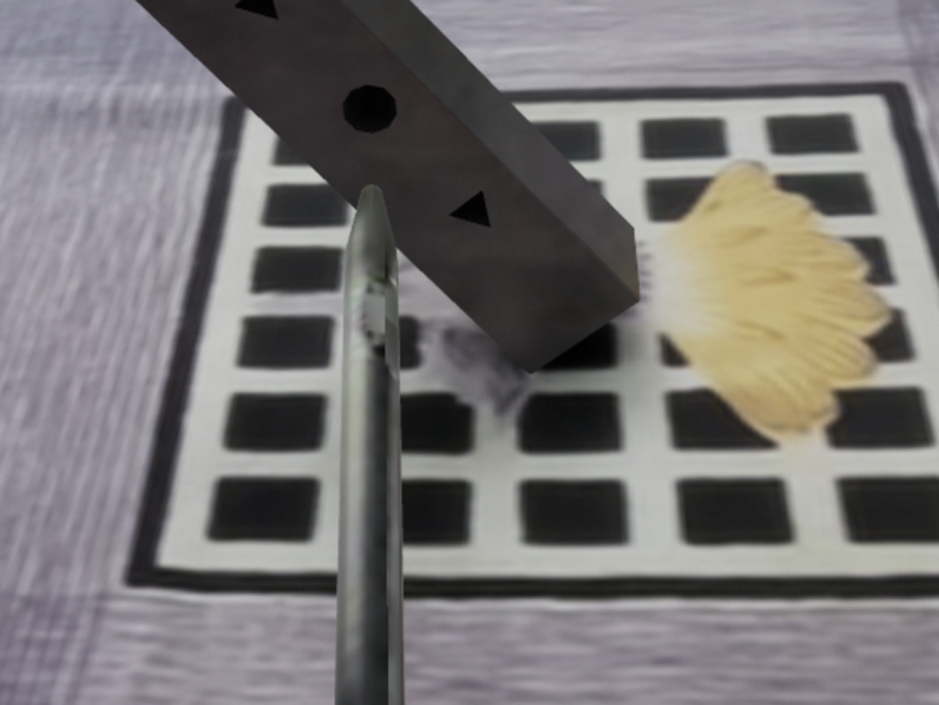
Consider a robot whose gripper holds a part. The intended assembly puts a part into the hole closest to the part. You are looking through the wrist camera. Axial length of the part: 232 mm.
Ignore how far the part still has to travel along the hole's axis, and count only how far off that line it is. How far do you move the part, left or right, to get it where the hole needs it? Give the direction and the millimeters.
1.4 mm left

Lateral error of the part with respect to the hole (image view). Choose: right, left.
Right

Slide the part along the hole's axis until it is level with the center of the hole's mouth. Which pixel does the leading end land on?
(382, 92)

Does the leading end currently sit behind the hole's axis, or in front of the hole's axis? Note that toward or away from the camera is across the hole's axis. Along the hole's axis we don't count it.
In front

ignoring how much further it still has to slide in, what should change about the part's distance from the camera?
make it farther

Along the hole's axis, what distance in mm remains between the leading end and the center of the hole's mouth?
26.1 mm

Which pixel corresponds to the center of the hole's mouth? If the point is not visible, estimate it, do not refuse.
(369, 109)

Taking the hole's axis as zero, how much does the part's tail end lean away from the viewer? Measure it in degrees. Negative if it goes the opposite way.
-1

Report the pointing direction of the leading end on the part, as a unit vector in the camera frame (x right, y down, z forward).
[0.08, -0.60, 0.79]

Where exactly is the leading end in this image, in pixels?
(371, 193)

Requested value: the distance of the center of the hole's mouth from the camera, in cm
27.6 cm

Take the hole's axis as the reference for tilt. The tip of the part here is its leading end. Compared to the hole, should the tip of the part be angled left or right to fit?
Right.

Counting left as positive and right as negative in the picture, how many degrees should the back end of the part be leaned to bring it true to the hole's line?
2°
